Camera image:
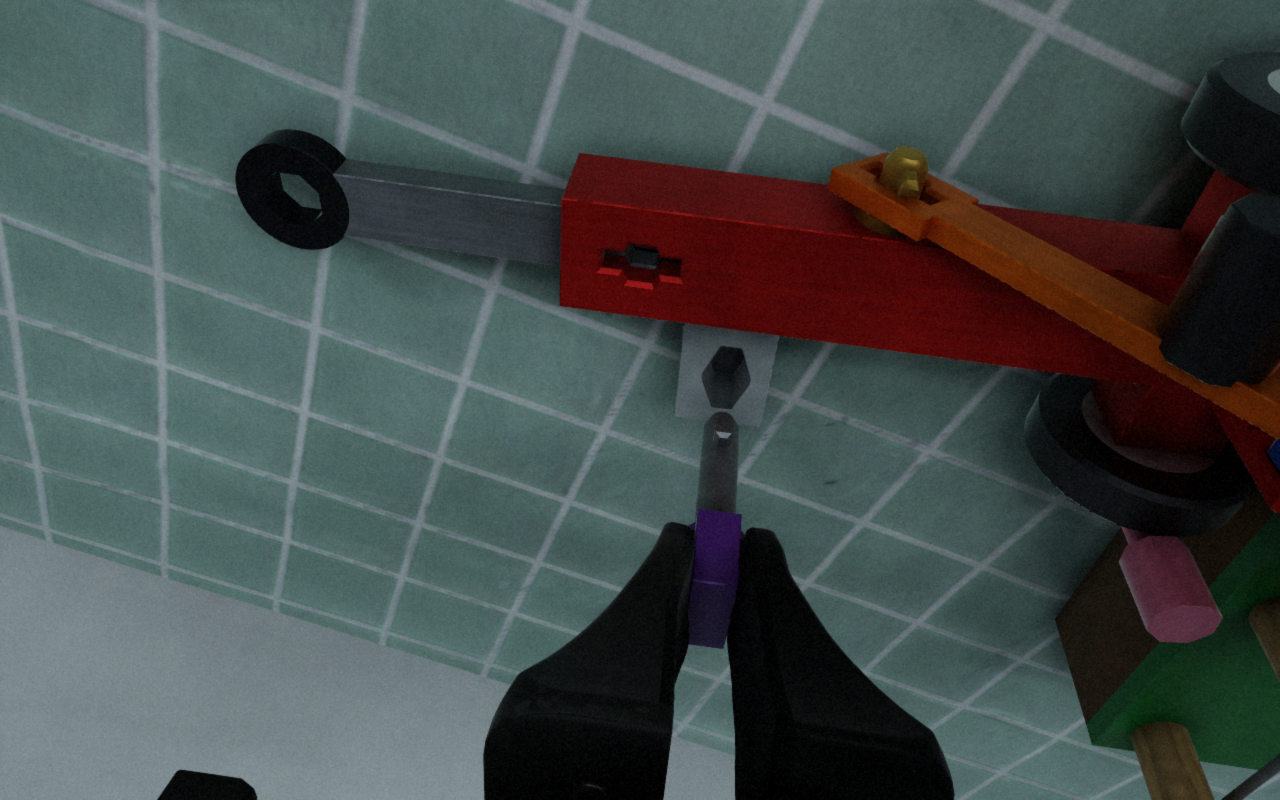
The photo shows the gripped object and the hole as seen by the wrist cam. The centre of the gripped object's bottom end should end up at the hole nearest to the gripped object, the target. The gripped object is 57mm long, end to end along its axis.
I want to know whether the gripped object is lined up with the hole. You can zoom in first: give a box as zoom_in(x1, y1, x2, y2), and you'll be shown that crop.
zoom_in(540, 240, 950, 650)
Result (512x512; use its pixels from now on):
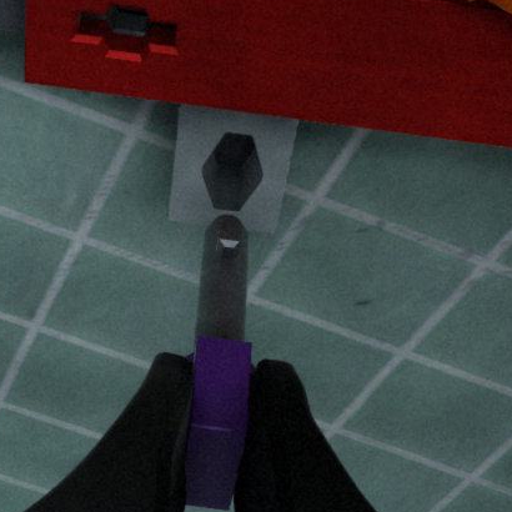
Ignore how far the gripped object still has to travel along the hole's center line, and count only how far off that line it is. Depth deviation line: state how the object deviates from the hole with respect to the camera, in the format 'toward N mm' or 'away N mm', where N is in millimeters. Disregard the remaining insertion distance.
away 2.1 mm
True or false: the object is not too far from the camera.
False
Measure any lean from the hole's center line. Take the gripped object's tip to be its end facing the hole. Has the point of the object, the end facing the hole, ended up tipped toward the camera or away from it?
Toward the camera
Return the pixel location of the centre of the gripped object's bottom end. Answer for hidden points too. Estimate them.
[227, 219]
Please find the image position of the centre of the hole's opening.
[232, 173]
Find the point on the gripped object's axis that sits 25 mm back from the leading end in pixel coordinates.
[220, 317]
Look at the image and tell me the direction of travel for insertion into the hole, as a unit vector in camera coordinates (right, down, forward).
[0.12, -0.66, 0.75]
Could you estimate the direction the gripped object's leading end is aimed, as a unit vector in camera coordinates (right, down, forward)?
[0.12, -0.70, 0.71]
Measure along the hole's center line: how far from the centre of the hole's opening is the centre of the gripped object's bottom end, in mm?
12.0 mm
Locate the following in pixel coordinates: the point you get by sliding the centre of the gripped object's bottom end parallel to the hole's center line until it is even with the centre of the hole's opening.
[230, 180]
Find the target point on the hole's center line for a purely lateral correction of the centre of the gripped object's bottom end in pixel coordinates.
[229, 212]
